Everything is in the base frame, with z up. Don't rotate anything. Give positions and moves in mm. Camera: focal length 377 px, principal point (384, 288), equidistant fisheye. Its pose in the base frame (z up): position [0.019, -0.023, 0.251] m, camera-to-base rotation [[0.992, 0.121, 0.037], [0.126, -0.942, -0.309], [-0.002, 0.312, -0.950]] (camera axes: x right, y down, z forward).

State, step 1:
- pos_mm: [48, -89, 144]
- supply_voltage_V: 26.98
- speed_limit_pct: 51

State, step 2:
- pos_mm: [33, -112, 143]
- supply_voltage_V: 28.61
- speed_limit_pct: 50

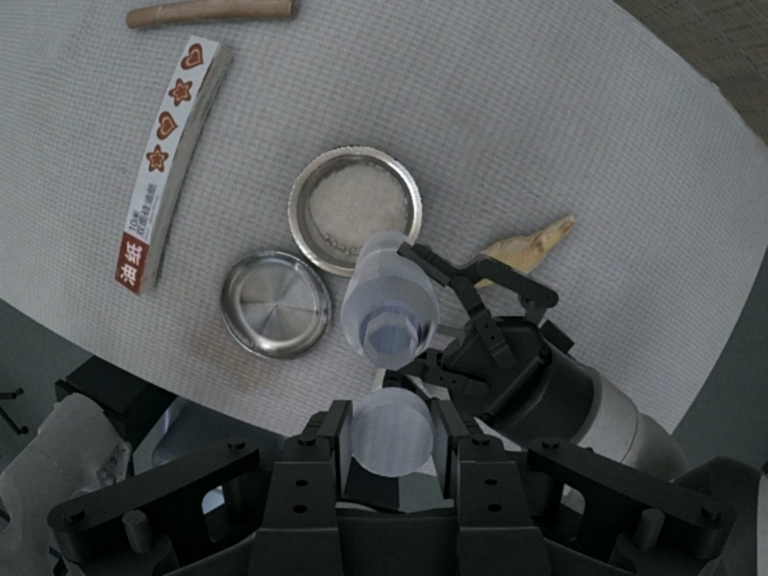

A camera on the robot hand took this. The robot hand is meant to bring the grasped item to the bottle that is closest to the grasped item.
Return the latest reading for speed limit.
50%
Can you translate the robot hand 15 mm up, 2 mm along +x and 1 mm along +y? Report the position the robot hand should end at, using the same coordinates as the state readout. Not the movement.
[35, -111, 158]
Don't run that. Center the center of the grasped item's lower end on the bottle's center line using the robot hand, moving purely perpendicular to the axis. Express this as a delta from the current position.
[-2, 15, 0]
